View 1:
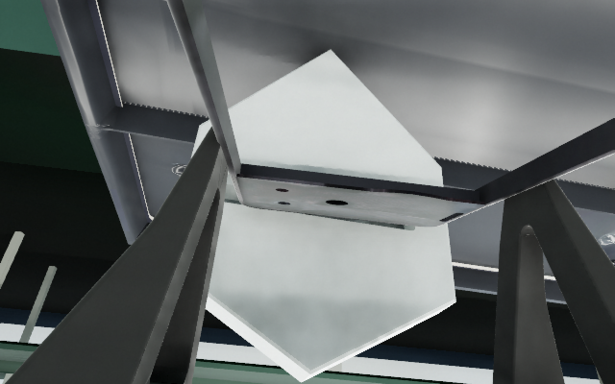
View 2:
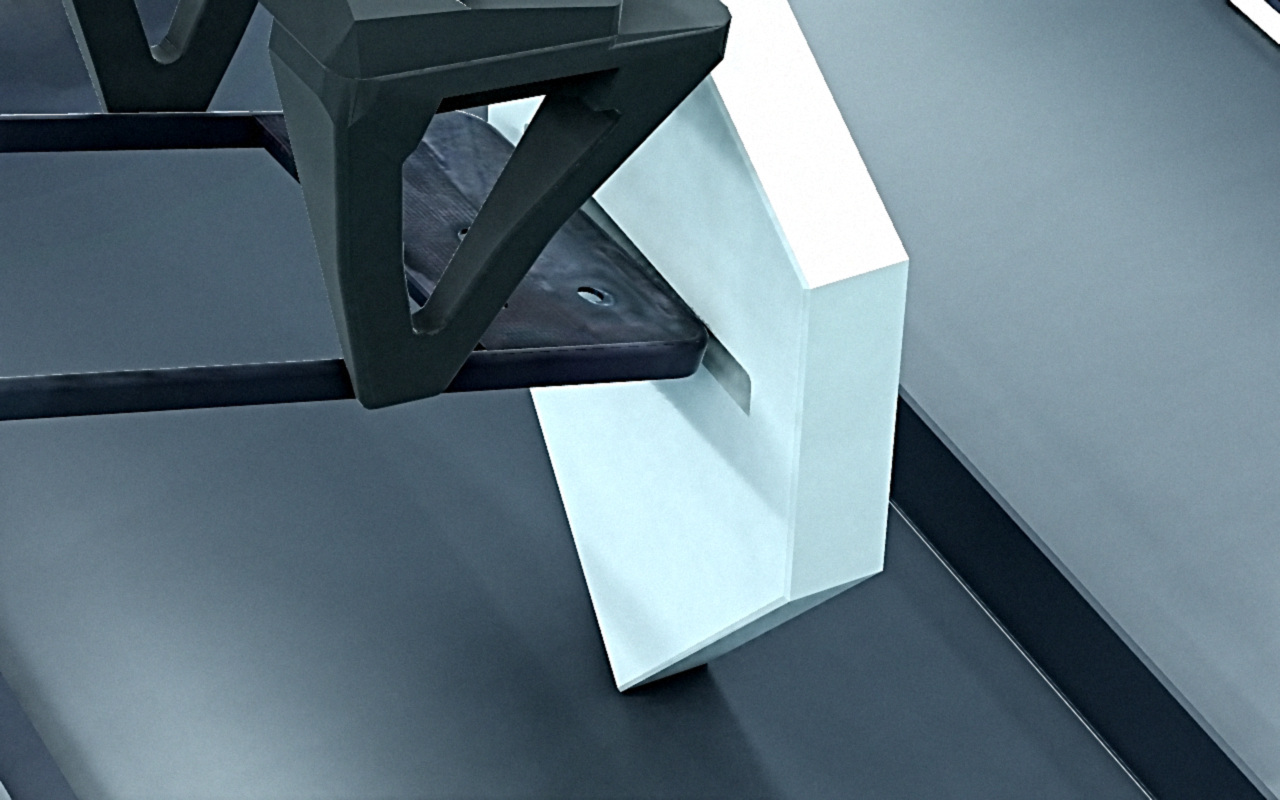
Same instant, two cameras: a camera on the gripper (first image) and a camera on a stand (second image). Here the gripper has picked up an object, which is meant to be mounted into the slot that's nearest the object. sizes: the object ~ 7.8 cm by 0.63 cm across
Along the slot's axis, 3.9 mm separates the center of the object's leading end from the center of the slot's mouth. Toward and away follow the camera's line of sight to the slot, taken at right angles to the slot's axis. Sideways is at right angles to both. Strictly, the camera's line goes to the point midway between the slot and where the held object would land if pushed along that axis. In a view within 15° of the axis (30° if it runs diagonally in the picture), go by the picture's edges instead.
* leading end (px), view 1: [339, 210]
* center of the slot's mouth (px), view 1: [320, 207]
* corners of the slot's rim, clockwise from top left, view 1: [223, 183], [414, 213], [415, 231], [219, 201]
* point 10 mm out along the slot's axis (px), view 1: [326, 195]
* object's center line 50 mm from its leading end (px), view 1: [365, 178]
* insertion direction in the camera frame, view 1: [-0.19, 0.51, 0.84]
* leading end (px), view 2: [593, 236]
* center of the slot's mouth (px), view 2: [633, 263]
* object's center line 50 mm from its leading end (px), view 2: [344, 245]
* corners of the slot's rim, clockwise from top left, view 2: [524, 118], [751, 377], [749, 417], [523, 158]
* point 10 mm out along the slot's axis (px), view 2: [579, 279]
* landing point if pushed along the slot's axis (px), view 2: [614, 230]
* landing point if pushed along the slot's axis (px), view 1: [337, 215]

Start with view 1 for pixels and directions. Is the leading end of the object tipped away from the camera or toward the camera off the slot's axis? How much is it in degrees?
away, 19 degrees

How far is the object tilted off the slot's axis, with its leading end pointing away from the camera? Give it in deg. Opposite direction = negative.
19

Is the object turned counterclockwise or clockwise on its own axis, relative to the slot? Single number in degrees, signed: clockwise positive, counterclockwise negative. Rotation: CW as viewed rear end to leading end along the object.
-1

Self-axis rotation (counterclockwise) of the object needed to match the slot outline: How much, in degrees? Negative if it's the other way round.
-1
